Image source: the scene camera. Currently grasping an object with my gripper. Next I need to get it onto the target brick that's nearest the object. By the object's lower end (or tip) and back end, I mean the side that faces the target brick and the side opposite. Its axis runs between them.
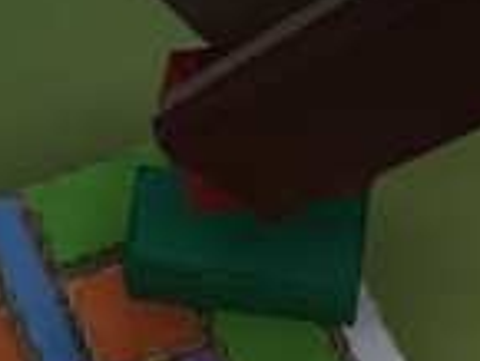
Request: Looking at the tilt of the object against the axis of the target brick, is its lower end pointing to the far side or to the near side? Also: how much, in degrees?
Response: Near side, 4.9°
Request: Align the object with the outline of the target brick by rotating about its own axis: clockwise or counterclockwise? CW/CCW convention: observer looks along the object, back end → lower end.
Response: Clockwise
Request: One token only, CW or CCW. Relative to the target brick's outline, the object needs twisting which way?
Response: CW
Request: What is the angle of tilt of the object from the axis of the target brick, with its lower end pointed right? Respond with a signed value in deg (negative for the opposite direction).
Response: -14.6
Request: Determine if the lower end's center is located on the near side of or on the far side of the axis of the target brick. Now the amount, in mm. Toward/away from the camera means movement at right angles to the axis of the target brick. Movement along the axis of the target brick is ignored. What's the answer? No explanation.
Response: Far side, 5.2 mm
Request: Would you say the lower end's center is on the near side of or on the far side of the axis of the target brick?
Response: Far side
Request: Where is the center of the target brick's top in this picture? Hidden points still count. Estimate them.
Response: [247, 225]
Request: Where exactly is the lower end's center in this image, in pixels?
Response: [264, 149]
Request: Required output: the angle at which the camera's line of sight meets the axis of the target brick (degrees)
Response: 28.2°
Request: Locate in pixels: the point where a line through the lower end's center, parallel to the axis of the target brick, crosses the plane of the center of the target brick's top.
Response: [264, 189]
